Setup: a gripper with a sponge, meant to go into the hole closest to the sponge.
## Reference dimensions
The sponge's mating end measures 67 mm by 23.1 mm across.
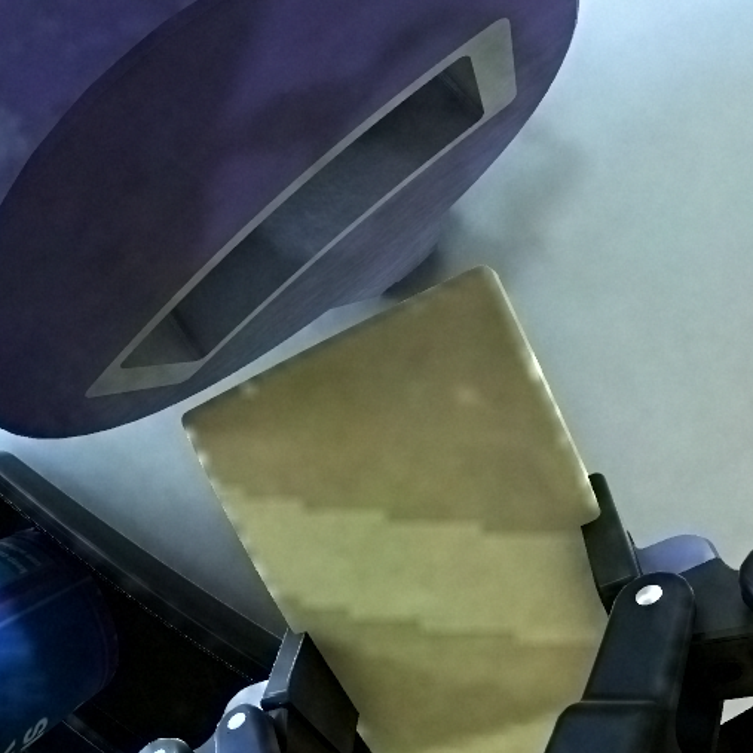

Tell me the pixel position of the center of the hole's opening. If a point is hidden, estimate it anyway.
(306, 227)
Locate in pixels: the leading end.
(334, 338)
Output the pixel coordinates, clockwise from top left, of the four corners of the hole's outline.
(115, 369), (468, 51), (485, 116), (201, 360)
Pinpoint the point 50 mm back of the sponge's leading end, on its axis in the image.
(444, 561)
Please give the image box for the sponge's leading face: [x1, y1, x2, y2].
[174, 260, 493, 417]
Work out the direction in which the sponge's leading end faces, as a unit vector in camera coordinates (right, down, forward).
[-0.42, -0.90, -0.08]
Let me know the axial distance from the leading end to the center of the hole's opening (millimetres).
13.2 mm
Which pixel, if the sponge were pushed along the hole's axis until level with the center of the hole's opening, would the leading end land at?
(295, 287)
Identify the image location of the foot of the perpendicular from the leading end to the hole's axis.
(353, 289)
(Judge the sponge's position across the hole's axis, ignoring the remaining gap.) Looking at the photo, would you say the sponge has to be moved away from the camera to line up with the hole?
No
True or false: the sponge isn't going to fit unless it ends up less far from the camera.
True
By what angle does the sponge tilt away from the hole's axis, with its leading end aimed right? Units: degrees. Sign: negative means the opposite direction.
+12
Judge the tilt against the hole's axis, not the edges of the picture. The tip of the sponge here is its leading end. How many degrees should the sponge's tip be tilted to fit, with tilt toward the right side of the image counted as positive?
-12°
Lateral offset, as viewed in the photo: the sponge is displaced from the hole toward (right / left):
Left
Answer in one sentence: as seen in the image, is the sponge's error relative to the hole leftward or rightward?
Its error is leftward.
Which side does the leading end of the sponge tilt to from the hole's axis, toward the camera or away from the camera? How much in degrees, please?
Toward, 7°
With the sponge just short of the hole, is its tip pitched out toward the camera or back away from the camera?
Out toward the camera
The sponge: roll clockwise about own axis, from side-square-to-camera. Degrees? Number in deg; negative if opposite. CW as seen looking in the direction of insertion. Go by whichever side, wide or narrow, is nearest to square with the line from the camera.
-18
